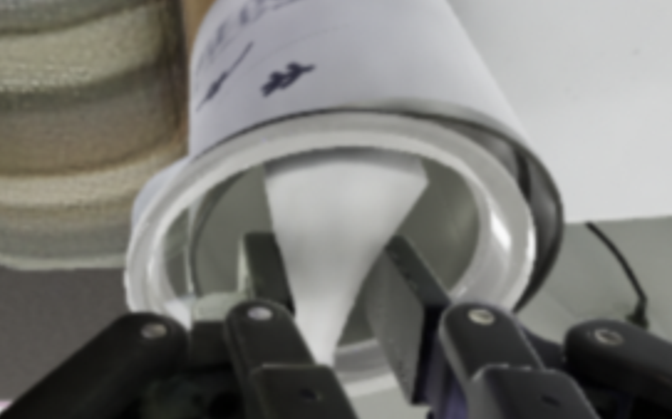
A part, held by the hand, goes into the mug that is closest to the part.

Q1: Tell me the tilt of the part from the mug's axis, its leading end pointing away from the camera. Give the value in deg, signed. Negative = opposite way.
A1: -1

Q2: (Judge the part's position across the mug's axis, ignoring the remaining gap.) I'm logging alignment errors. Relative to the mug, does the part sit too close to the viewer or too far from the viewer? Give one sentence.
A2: It sits too close to the viewer.

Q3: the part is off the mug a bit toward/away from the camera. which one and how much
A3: toward, 9.1 mm

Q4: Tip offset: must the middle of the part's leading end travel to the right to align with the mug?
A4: Yes

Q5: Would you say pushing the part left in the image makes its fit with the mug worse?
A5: Yes

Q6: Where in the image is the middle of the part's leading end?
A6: (317, 254)

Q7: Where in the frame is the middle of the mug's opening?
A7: (370, 265)

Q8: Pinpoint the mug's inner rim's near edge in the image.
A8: (344, 125)

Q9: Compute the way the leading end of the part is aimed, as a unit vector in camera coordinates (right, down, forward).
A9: [0.02, -0.68, 0.73]

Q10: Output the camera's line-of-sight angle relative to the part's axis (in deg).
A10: 47°

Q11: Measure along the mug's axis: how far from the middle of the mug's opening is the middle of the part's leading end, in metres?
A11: 0.0020 m

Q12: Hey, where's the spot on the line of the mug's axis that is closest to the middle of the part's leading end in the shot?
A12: (371, 271)

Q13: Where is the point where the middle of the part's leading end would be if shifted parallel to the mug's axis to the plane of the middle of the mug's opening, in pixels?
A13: (316, 248)
